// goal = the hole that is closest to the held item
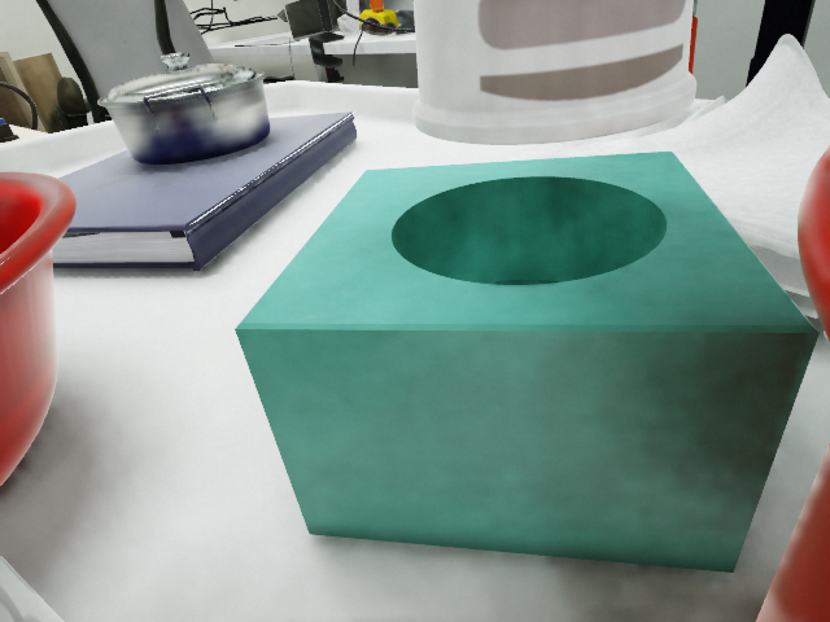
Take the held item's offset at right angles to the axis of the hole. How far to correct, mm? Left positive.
4 mm

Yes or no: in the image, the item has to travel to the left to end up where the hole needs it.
Yes

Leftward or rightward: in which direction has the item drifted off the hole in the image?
Rightward
